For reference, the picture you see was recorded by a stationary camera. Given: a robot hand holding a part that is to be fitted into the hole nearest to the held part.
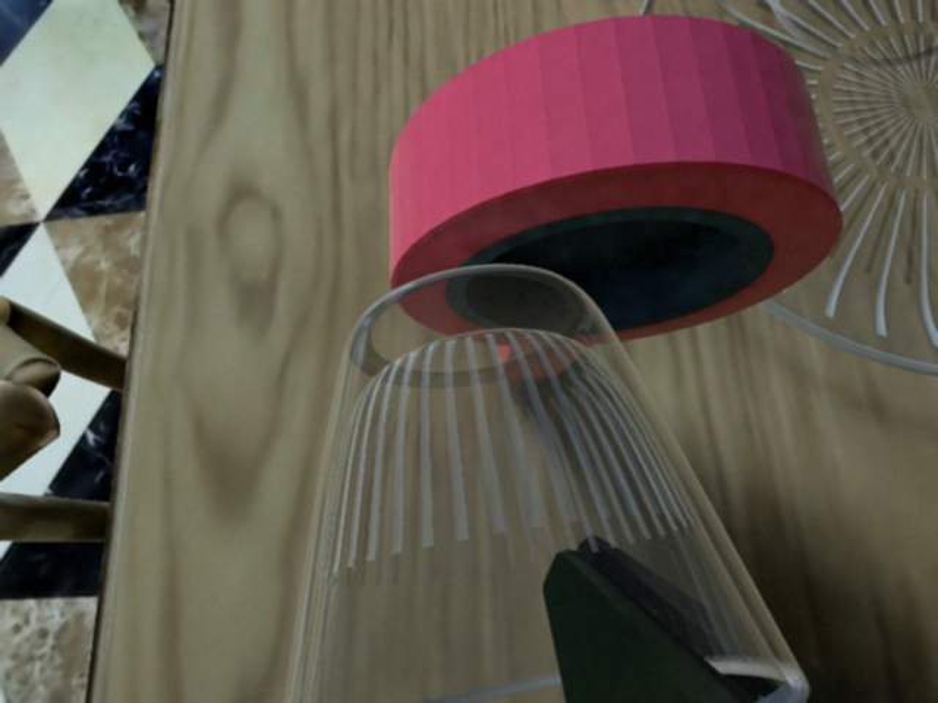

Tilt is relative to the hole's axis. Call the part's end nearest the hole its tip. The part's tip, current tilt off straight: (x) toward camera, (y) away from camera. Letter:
y
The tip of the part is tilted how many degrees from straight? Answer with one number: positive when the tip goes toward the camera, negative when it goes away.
-8°
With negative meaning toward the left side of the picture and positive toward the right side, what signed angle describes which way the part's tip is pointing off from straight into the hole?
-7°
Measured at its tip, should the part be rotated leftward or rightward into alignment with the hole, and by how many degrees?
Rightward, 7°
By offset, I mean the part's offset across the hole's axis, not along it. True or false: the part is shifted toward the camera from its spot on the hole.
True
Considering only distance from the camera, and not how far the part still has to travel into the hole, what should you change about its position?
Move it farther from the camera
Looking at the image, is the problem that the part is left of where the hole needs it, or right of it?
It's left of it.
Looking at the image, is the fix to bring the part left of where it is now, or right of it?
The fix is to bring it right.
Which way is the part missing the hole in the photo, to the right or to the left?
It's missing it to the left.
